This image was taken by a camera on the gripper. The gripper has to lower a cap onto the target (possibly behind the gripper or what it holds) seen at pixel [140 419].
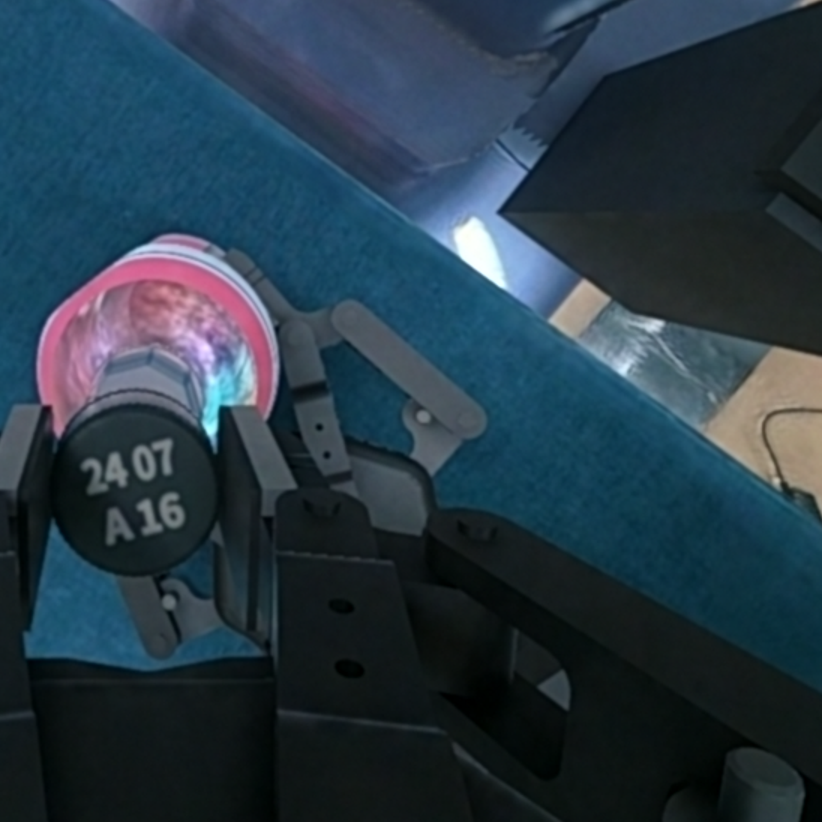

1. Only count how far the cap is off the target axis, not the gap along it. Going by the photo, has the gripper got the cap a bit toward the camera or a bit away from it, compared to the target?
A bit away from the camera, 5 mm.

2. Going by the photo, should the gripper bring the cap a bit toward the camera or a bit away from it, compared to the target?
A bit toward the camera, 5 mm.

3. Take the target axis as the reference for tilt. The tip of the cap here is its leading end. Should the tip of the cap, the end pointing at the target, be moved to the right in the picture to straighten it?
Yes

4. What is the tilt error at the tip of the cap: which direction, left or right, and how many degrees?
Left, 4°

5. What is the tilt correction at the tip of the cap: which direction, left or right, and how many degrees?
Right, 4°

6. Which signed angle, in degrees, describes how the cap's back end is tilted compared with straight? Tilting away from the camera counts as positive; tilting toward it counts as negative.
-6°

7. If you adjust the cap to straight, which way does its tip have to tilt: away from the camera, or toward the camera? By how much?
Toward the camera, 6 degrees

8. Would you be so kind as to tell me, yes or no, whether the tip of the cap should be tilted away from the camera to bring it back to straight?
No
